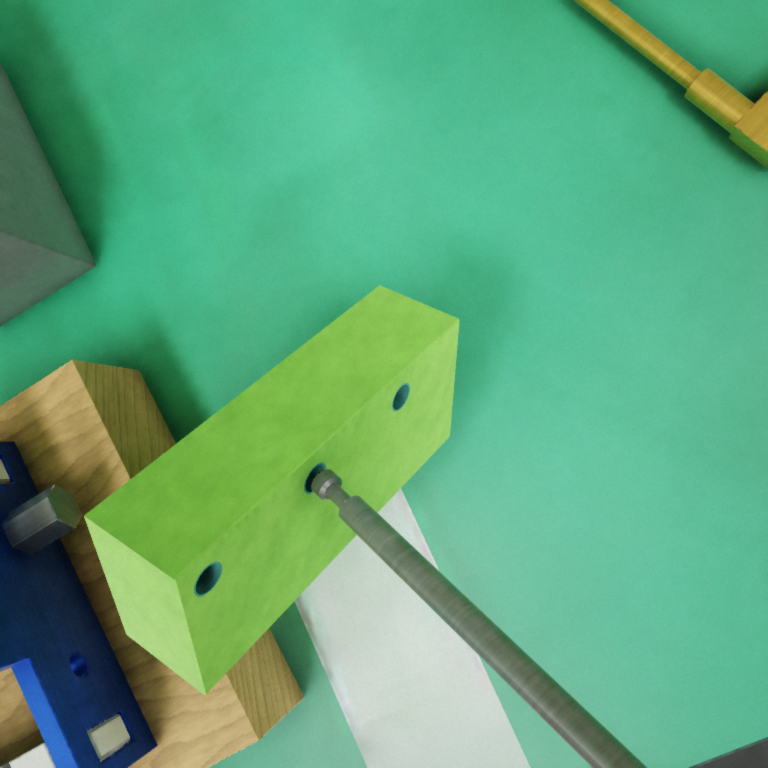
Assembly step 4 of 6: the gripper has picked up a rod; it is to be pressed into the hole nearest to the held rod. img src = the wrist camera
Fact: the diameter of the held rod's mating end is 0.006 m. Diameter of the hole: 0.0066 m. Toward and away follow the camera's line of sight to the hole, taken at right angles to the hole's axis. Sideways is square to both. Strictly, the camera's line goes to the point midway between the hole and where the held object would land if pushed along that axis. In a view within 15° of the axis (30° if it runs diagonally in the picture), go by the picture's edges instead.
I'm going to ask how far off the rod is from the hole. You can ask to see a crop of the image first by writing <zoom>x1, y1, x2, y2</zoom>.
<zoom>280, 410, 510, 640</zoom>
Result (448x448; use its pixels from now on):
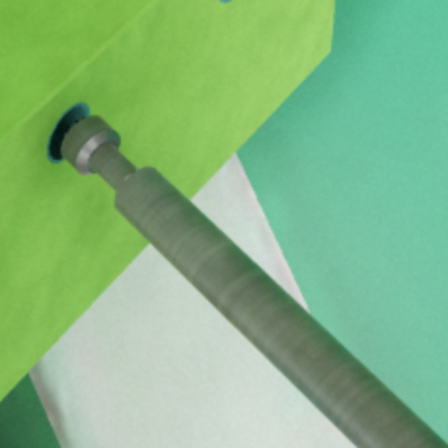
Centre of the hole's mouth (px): (68, 132)
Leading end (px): (78, 133)
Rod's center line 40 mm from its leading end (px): (330, 377)
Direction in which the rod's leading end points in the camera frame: [-0.64, -0.51, 0.58]
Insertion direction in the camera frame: [-0.81, -0.39, 0.44]
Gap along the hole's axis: 2 mm
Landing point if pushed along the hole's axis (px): (64, 125)
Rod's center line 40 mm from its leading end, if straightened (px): (395, 314)

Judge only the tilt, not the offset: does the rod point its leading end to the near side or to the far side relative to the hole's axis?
Far side

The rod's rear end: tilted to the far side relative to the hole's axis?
No

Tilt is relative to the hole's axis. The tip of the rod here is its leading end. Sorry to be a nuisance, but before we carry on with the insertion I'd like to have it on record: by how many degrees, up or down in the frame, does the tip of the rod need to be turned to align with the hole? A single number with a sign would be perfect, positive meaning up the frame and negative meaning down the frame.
-11.7°

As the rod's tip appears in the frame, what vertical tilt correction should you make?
Tip tilted down

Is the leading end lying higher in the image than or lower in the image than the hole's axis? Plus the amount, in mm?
0 mm

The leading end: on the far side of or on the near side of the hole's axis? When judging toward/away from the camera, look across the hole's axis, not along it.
Near side

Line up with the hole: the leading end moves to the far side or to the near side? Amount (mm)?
Far side, 2 mm
